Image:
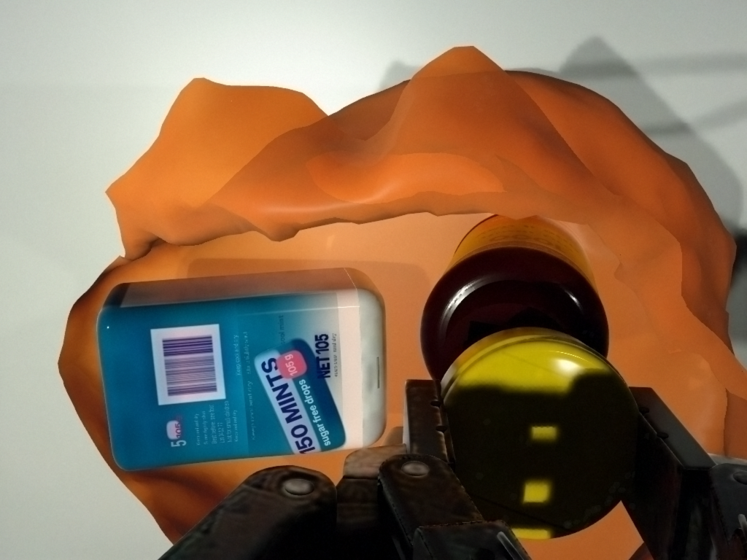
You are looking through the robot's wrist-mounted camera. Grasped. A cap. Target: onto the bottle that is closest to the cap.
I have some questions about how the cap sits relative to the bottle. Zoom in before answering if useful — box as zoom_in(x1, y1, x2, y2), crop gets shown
zoom_in(410, 250, 720, 560)
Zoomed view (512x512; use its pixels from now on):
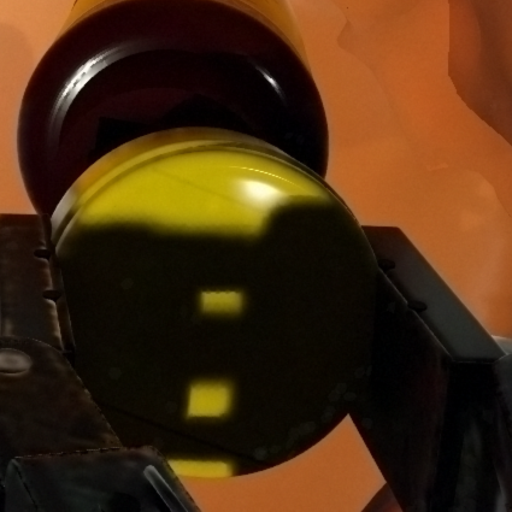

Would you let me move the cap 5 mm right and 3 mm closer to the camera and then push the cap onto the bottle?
No. That move goes the wrong way. Swing the cap's rear end 10° left and 5° farther from the camera, pivoting on its leading end. Shift the cap 5 mm left and 3 mm closer to the camera. Then slide it straight on.
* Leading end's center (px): (193, 280)
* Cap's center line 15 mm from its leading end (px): (215, 321)
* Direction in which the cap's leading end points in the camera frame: [0.02, -0.14, 0.99]
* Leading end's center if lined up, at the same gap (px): (154, 254)
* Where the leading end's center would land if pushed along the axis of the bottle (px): (196, 221)
